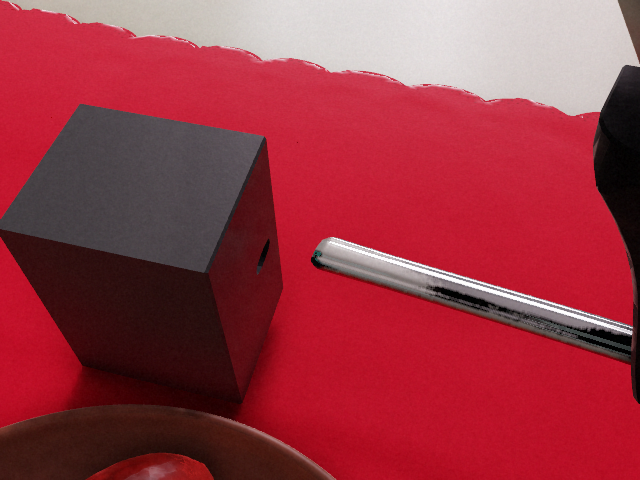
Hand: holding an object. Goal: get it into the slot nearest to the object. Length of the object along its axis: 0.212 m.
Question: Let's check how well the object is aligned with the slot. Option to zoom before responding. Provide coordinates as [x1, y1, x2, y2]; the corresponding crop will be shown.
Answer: [200, 100, 470, 370]
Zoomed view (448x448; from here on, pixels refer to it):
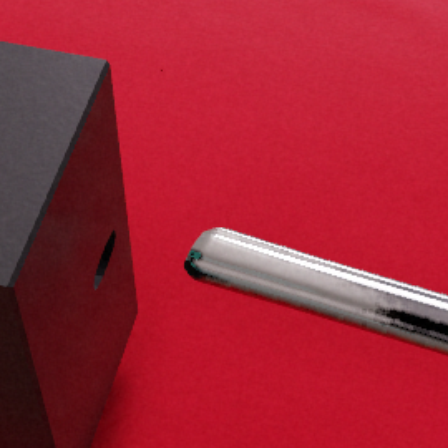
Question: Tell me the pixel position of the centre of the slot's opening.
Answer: (104, 259)
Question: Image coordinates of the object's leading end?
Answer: (195, 249)
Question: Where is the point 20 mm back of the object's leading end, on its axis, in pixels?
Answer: (309, 285)
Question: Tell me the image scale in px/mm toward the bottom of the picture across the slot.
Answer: 6.1
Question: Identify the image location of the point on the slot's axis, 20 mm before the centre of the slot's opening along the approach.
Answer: (222, 283)
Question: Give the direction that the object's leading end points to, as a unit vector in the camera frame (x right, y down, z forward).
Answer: [-0.87, -0.27, 0.42]
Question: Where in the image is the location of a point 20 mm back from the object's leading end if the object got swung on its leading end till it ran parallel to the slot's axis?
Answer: (319, 274)
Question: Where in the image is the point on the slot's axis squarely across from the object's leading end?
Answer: (194, 278)
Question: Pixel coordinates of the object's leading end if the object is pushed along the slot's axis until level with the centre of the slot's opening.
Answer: (104, 230)
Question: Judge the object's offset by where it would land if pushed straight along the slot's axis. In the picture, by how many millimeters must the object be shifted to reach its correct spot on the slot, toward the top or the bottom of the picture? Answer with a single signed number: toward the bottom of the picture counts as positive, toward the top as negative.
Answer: +4.5 mm
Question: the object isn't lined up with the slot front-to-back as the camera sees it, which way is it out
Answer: forward, toward the camera
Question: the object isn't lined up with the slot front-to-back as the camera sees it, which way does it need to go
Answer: back, away from the camera
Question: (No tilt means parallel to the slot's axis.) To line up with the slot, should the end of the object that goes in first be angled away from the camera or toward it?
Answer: toward
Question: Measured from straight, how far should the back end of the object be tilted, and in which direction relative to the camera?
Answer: 15°, away from the camera
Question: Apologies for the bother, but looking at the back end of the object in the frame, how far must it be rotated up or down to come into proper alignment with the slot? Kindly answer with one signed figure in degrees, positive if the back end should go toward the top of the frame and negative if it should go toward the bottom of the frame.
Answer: +6°
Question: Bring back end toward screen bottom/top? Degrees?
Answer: Toward screen top, 6°
